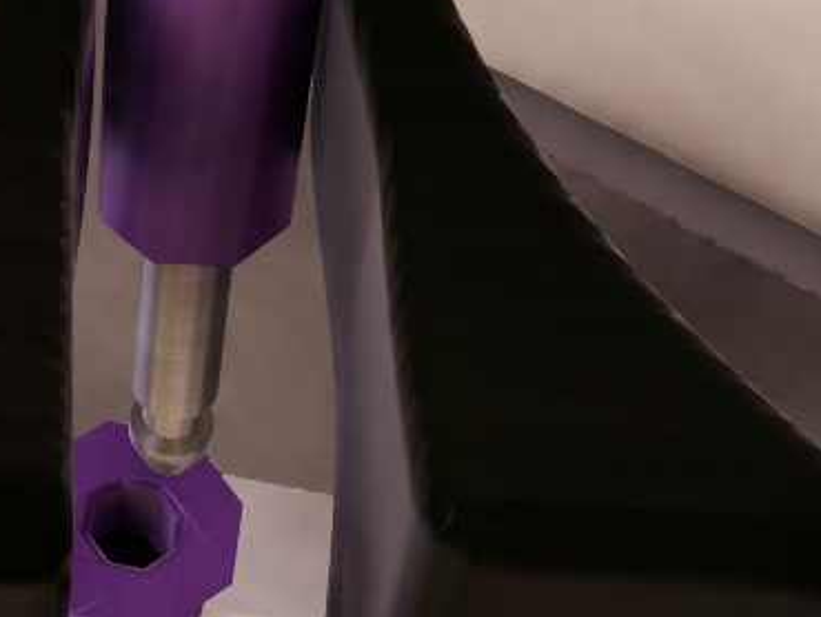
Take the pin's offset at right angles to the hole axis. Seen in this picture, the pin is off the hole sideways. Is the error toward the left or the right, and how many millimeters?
Toward the right, 2.0 mm

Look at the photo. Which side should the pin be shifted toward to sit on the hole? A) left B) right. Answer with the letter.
A

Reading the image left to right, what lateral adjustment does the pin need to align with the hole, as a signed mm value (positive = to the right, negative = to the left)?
-2.0 mm

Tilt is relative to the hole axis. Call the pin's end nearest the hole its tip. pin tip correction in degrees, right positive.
-4.3

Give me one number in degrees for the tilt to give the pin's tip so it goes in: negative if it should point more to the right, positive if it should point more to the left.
+4.3°

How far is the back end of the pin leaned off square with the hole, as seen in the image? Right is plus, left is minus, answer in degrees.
-4.3°

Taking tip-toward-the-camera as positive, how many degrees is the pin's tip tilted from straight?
4.6 degrees

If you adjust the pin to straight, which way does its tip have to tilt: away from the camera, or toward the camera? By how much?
Away from the camera, 4.6 degrees

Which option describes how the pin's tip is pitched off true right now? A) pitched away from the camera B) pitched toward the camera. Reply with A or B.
B
